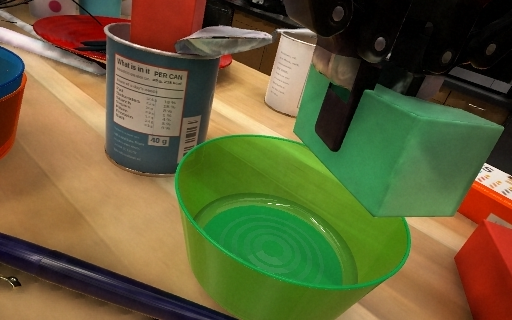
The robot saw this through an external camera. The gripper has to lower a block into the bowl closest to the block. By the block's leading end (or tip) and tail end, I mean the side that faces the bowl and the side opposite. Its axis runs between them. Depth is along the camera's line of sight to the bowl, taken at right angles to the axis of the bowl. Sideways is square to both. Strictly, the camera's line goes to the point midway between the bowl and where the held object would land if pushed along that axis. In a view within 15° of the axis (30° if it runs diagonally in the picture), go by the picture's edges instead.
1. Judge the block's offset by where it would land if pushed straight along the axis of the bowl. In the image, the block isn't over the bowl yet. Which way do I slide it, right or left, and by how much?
Left, 25 mm
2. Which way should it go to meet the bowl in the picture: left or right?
Left
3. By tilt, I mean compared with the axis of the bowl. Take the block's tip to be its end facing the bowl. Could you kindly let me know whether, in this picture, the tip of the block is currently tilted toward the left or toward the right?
The tip is tilted toward the right.
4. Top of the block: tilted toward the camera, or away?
Away
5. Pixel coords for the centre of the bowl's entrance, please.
(293, 189)
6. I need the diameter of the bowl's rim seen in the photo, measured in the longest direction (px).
241 px
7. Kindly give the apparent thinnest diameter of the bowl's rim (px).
131 px
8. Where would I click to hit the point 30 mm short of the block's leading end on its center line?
(383, 104)
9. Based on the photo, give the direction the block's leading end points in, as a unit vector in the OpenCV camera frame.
[-0.20, 0.88, 0.43]
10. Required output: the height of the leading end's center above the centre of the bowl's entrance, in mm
25 mm
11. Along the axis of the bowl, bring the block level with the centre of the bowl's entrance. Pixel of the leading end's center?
(339, 209)
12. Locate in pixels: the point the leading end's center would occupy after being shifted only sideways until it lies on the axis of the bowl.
(308, 147)
